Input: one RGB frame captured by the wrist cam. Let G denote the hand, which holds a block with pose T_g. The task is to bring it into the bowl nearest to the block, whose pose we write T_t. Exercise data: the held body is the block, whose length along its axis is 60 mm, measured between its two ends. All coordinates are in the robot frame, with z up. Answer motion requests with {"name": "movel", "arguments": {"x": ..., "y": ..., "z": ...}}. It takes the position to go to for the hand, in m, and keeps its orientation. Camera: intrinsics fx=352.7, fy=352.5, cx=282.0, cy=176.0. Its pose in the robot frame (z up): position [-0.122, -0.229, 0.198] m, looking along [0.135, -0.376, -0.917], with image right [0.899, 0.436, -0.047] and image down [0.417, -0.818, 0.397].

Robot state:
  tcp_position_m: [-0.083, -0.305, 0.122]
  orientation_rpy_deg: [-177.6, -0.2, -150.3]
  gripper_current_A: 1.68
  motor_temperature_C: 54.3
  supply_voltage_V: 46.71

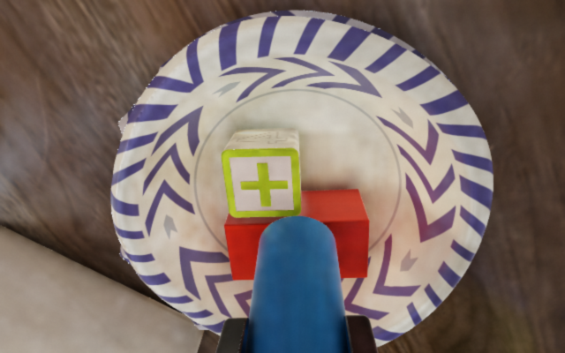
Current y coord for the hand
-0.305 m
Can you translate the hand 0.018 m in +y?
{"name": "movel", "arguments": {"x": -0.083, "y": -0.287, "z": 0.122}}
